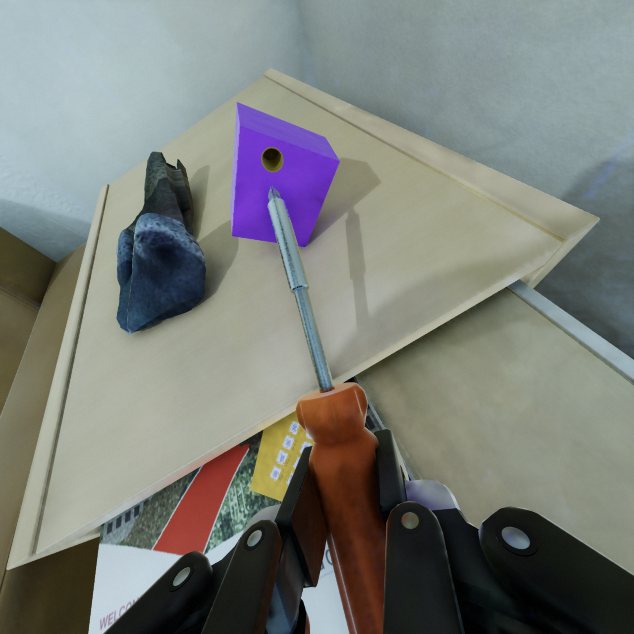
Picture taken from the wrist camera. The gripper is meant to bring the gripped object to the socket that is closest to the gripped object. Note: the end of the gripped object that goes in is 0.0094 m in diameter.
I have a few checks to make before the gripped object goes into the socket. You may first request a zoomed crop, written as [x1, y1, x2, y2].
[200, 130, 330, 260]
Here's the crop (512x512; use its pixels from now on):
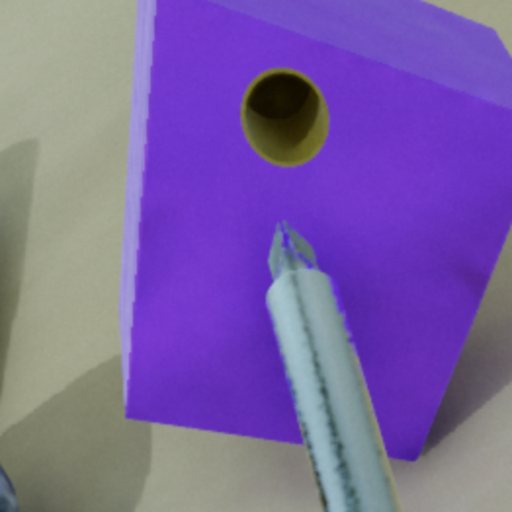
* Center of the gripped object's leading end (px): [281, 222]
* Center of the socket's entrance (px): [285, 119]
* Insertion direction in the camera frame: [-0.23, -0.83, 0.50]
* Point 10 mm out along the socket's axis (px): [295, 154]
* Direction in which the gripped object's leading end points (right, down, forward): [-0.27, -0.94, 0.19]
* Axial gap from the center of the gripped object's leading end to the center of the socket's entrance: 18 mm
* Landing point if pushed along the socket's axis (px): [264, 153]
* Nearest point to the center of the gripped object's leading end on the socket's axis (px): [304, 187]
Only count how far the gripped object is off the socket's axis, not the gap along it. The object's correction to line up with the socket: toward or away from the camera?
Toward
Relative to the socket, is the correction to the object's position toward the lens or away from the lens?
Toward the lens
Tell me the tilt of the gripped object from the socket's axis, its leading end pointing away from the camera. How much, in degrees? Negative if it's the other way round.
-19
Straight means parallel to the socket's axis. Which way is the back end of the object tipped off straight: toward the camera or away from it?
The back end is tipped away from the camera.
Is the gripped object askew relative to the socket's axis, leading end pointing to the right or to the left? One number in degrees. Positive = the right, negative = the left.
-1
